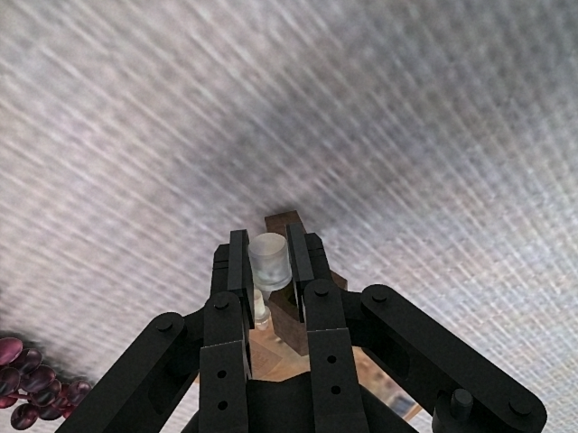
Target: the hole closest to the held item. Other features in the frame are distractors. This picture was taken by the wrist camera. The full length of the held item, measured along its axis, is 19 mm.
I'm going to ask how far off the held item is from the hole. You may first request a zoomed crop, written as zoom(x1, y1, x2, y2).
zoom(190, 170, 400, 380)
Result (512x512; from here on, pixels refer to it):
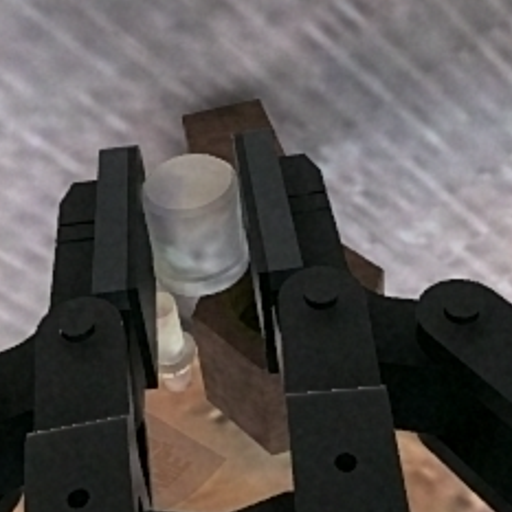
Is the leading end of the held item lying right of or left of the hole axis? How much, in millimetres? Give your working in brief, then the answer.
Leading end at [201, 262], hole at [288, 291]
Gap along the axis ≈ 11.3 mm
Pushed straight in, it lands at [209, 305]
Its miss has a component of 80.4 px left
Scale that way ≈ 5.43 px/mm
Offset = 80.4 / 5.43 = 14.8 mm
Final answer: Left, 14.8 mm
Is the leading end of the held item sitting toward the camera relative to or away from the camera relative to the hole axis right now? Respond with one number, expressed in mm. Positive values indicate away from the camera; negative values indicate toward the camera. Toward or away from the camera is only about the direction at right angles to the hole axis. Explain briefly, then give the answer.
Leading end at [201, 262], hole at [288, 291]
Gap along the axis ≈ 11.3 mm
Pushed straight in, it lands at [209, 305]
Its miss has a component of 2.7 px toward the camera
Scale that way ≈ 4.1 px/mm
Offset = 2.7 / 4.1 = 0.7 mm
Final answer: -0.7
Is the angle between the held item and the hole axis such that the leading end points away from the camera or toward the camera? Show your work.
Leading end at [201, 262]
10 mm back along its center line: [195, 219]
If it were straight, that would be at [194, 221]
The difference has a component of 2.6 px away from the camera
At about 4.03 px/mm, that's 2.6 / 4.03 = 0.6 mm
Its back end leans asin(0.6 / 10) = 3° that way, so its leading end points toward the camera
Final answer: Toward
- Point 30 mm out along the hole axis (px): [275, 169]
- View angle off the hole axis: 42°
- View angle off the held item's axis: 48°
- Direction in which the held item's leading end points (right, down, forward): [0.09, 0.82, 0.56]
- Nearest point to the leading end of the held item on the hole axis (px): [283, 248]
